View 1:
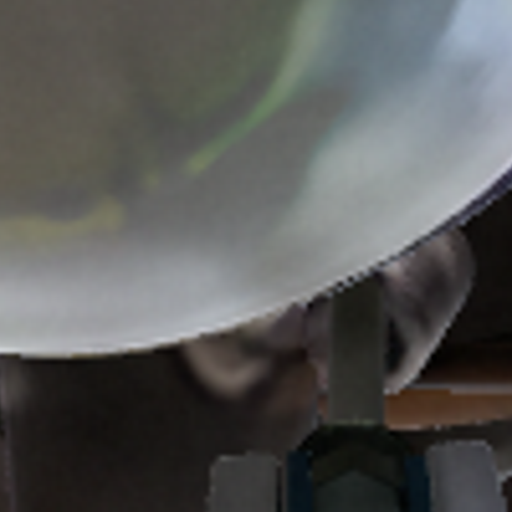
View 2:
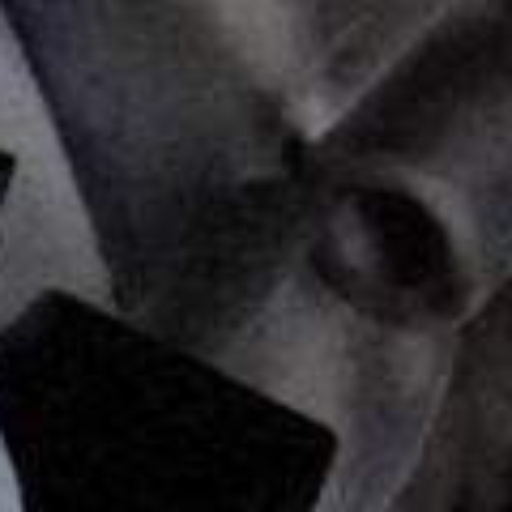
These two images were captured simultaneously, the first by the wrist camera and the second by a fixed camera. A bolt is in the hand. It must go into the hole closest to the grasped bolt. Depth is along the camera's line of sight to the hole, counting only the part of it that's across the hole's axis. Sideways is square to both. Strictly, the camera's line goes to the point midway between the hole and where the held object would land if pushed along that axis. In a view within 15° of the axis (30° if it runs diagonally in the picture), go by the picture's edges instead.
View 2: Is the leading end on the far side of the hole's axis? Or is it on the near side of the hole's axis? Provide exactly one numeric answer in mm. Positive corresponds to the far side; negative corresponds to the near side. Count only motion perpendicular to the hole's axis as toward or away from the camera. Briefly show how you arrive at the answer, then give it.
View 2: leading end at (276, 214), hole at (381, 240)
View 1: leading end at (357, 295), hole at (362, 336)
Let g be the gap along the axis, d the offset away from view 2's camera, and s the offset downward in view 2
s ≈ -5.9 mm
In view 2 it looks 3.5 mm out along the axis: 0.76 g + 0.65 d + 0.01 s = 3.5
In view 1 it looks -3.1 mm across the axis (right is positive): -0.97 d + 0.23 s = -3.1
Solving: g = 3.1 mm, d = 1.8 mm
Answer: +1.8
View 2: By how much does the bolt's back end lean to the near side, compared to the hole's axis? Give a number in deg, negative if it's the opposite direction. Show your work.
If it were straight, the bolt would be seen about 50° from end-on
It's seen about 34° from end-on
Its back end leans 50 - 34 = 16° to the near side, so its leading end points to the far side
Answer: +16
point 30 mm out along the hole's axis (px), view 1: (287, 445)
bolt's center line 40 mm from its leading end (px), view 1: (354, 509)
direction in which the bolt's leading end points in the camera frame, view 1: [0.04, -0.41, 0.91]
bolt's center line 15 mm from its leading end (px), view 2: (190, 322)
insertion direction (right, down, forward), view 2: [0.54, -0.59, 0.60]
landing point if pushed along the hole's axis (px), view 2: (302, 188)
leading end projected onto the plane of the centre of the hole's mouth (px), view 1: (364, 285)
